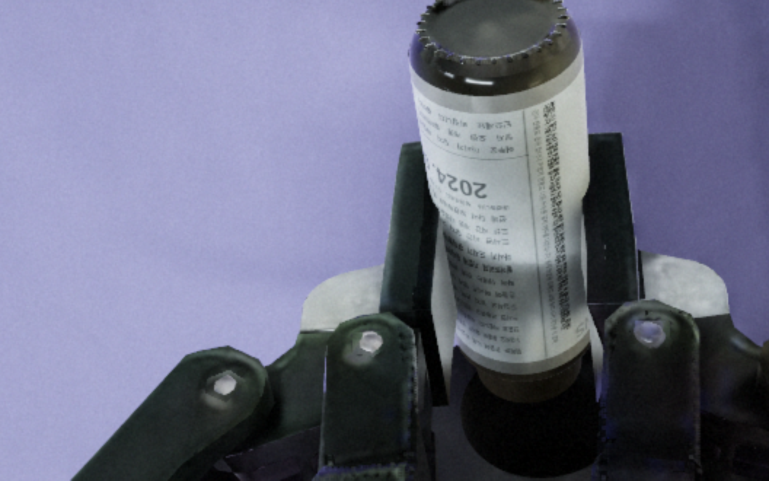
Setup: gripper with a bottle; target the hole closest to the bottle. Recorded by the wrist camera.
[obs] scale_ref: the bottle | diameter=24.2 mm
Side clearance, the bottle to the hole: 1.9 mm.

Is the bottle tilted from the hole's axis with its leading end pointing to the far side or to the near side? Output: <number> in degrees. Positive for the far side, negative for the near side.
-0.7

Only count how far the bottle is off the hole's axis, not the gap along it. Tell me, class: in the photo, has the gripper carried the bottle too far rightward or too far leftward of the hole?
It has carried it too far leftward.

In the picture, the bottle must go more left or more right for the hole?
More right

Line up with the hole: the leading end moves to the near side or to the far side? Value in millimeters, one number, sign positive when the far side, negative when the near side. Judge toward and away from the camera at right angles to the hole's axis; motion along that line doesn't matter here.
-9.5

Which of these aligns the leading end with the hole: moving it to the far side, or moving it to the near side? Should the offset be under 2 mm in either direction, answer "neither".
Near side

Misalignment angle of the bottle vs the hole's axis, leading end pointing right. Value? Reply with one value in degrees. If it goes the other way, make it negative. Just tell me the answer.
-1.2

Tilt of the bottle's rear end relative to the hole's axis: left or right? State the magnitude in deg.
Right, 1.2°
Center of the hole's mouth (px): (543, 405)
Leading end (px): (528, 360)
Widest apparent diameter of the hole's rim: 167 px
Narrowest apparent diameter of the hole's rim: 136 px
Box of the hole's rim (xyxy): [460, 340, 627, 477]
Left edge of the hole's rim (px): (460, 416)
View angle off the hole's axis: 37.7°
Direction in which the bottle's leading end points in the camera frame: [0.10, 0.78, 0.61]
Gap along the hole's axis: 0.5 mm
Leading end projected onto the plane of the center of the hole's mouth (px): (529, 362)
